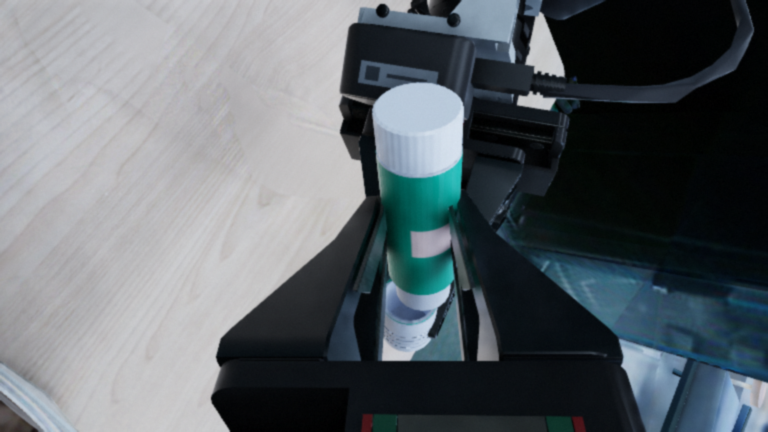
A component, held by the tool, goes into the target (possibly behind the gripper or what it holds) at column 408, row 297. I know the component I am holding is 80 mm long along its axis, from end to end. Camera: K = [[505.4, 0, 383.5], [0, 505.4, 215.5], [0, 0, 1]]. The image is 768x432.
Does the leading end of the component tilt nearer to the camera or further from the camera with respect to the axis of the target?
Nearer
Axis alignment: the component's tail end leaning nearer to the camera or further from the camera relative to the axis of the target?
Further
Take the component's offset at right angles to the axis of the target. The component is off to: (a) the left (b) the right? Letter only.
b
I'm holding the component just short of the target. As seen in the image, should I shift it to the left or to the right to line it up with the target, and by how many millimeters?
To the left, 5.2 mm
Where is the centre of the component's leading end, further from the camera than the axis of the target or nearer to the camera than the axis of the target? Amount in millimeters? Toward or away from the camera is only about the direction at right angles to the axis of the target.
9.3 mm nearer
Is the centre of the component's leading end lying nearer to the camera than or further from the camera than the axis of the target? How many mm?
9.3 mm nearer
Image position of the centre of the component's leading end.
(422, 287)
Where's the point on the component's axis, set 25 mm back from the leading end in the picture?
(421, 244)
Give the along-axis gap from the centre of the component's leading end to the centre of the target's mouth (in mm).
25.7
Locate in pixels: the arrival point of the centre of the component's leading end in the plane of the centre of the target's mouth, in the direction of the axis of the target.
(419, 318)
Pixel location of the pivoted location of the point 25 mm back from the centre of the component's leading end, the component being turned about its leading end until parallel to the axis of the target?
(427, 250)
